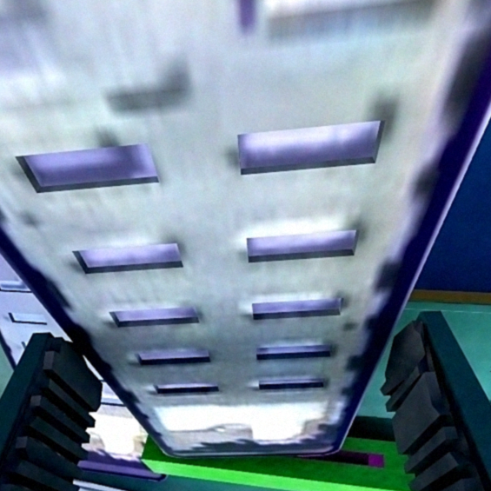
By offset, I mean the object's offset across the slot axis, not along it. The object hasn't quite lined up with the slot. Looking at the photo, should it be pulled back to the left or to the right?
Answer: It should be pulled back to the right.
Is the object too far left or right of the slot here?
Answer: left
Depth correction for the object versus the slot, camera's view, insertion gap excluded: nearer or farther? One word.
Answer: farther
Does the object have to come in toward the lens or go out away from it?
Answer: out
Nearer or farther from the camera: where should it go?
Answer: farther
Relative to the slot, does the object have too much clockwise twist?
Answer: No.
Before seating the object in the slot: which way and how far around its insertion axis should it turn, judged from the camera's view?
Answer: clockwise 8°
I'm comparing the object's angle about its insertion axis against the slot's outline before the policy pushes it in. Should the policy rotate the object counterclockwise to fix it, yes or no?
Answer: No.
